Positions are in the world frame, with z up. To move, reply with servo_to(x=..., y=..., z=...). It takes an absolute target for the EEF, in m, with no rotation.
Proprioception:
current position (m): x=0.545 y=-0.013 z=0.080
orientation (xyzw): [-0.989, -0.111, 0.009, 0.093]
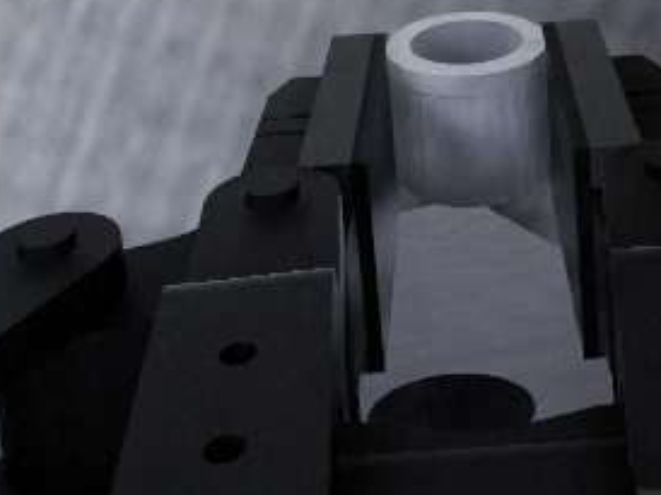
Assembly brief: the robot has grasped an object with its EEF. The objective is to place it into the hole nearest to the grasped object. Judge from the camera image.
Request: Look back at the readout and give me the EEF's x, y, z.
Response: x=0.545 y=-0.013 z=0.080

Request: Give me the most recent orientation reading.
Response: [-0.989, -0.111, 0.009, 0.093]

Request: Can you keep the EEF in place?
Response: servo_to(x=0.545, y=-0.013, z=0.080)
